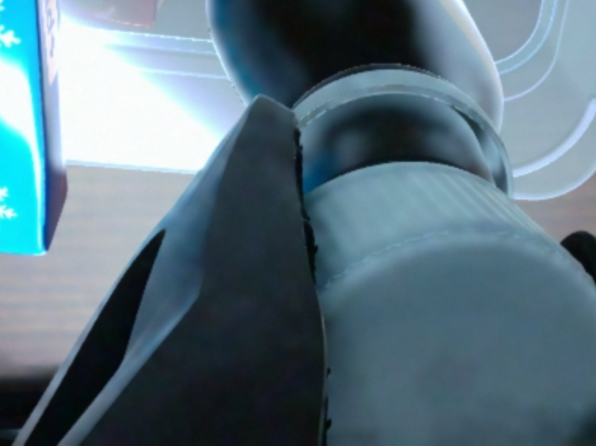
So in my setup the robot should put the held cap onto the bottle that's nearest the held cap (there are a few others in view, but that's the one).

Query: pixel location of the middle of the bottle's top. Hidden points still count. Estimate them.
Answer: (401, 259)
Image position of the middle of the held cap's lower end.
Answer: (391, 327)
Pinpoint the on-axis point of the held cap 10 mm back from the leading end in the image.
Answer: (430, 386)
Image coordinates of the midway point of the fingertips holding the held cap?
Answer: (399, 208)
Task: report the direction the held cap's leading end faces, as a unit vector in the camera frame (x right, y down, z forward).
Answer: [-0.34, -0.25, 0.91]
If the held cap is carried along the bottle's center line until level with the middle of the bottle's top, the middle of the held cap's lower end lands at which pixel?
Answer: (371, 209)
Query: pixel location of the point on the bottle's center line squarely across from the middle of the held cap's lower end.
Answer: (426, 382)
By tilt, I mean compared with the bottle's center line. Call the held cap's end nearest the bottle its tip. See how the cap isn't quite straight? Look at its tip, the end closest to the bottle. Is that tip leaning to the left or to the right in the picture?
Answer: Left
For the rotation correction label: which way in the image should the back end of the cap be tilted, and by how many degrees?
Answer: Left, 13.4°
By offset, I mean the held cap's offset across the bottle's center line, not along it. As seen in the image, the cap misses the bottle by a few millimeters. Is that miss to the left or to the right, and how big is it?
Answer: To the left, 2.2 mm
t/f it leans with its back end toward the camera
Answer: true
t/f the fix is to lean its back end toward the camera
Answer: false
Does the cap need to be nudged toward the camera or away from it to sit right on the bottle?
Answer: Away from it
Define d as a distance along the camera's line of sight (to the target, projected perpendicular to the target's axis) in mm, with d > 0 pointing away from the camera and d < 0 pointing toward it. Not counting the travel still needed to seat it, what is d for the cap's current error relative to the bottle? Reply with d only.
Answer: -6.8
